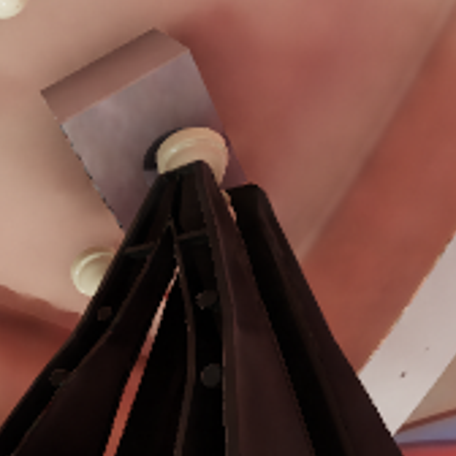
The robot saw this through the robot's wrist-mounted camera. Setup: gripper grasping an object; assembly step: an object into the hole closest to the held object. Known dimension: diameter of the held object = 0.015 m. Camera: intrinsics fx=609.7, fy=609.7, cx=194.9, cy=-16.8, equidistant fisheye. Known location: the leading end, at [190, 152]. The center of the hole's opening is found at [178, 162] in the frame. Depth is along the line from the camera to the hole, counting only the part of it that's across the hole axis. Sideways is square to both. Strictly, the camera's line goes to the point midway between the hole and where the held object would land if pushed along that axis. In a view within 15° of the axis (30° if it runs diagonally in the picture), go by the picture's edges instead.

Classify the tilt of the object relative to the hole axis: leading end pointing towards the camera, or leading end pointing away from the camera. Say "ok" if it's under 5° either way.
towards

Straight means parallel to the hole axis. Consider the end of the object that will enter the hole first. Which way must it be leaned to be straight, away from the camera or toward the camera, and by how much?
Away from the camera, 8.6°

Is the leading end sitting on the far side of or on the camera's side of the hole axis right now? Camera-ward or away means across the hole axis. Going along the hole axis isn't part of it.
camera's side

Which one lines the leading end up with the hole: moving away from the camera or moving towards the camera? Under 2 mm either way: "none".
away

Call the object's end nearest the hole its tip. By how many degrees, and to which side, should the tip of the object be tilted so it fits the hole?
20.3° to the left
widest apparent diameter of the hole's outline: 75 px
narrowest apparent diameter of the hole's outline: 62 px
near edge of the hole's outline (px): [155, 140]
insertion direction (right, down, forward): [-0.42, -0.15, 0.90]
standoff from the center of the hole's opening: 5 mm
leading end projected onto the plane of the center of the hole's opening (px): [180, 143]
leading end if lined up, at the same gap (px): [188, 172]
